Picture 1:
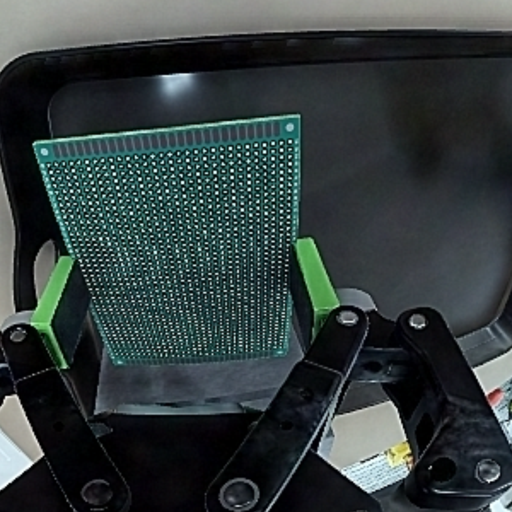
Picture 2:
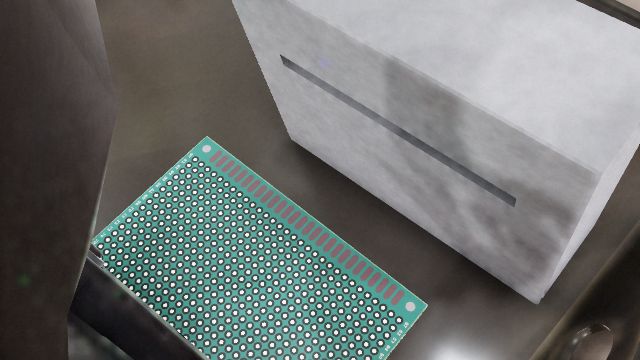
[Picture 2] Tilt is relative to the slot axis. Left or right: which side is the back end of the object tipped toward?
Left
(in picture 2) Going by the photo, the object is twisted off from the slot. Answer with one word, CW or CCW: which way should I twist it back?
CCW
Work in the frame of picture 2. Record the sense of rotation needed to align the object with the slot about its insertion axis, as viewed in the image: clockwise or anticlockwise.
anticlockwise
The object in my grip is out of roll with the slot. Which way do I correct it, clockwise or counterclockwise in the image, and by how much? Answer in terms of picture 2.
Counterclockwise, by 5°.
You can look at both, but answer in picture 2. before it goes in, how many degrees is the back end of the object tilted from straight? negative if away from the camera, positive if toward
+8°
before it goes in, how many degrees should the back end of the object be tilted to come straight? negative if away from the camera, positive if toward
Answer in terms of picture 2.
-8°
